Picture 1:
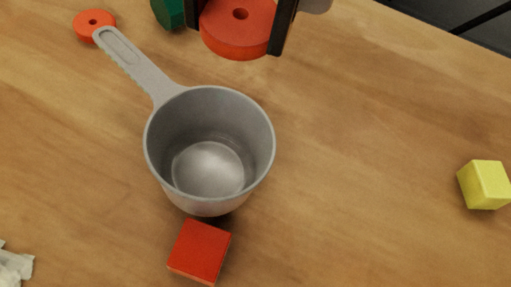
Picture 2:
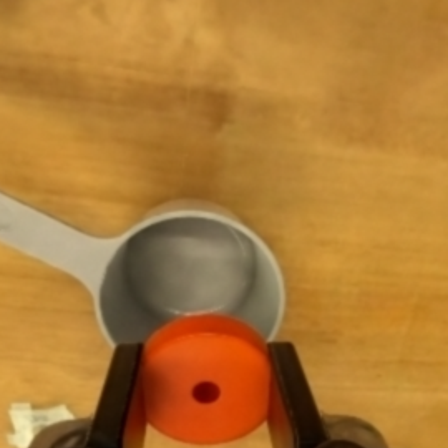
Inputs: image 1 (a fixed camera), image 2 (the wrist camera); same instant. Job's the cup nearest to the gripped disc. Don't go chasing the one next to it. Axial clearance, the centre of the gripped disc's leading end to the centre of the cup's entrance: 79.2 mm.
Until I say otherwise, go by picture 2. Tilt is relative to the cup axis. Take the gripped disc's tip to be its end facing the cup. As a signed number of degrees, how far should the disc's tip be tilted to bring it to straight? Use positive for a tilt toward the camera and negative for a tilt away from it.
-4°

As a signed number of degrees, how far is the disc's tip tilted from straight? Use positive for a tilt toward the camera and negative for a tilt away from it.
+4°

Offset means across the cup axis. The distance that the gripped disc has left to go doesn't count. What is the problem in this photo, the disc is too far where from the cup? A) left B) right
B

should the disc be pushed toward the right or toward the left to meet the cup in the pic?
toward the left

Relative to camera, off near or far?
Near

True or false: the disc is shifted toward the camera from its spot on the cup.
True
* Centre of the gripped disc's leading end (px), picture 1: (239, 30)
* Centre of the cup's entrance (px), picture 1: (211, 137)
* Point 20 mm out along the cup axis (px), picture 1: (212, 121)
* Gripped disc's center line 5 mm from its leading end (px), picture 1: (240, 22)
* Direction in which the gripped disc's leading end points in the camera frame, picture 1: [-0.11, 0.42, 0.90]
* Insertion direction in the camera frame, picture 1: [-0.15, 0.47, 0.87]
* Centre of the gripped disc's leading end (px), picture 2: (206, 371)
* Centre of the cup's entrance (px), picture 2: (191, 306)
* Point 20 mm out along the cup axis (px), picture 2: (191, 326)
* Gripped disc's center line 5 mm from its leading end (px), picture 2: (207, 382)
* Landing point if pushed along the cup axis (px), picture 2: (200, 270)
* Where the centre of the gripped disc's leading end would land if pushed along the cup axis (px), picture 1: (226, 119)

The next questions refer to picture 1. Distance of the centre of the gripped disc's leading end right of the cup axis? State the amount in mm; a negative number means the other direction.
8.4

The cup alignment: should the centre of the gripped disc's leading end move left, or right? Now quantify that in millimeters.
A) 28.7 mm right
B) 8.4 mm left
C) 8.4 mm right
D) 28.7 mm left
B
